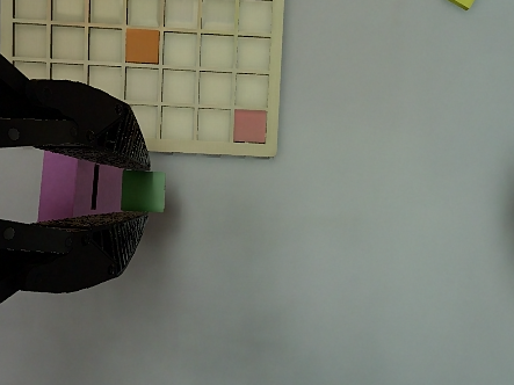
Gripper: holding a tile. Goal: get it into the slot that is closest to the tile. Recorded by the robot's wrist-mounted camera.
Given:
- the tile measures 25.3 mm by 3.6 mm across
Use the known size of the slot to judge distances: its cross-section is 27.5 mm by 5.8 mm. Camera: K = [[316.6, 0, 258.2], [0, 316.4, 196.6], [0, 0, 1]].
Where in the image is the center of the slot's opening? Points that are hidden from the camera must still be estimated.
[95, 186]
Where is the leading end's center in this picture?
[122, 190]
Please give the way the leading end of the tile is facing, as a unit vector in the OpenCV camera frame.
[-0.99, -0.05, -0.16]
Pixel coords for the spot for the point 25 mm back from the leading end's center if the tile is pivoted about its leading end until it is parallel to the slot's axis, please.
[162, 192]
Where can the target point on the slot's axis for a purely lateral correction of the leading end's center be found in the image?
[129, 188]
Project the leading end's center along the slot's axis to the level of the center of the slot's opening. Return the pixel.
[86, 188]
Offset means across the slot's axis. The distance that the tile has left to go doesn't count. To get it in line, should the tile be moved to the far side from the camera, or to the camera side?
To the far side from the camera, 11.2 mm.
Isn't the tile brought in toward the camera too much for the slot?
Yes
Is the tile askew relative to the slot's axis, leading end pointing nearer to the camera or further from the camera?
Nearer
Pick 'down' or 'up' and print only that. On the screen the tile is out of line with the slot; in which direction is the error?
down
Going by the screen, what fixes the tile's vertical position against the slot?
Bring it higher
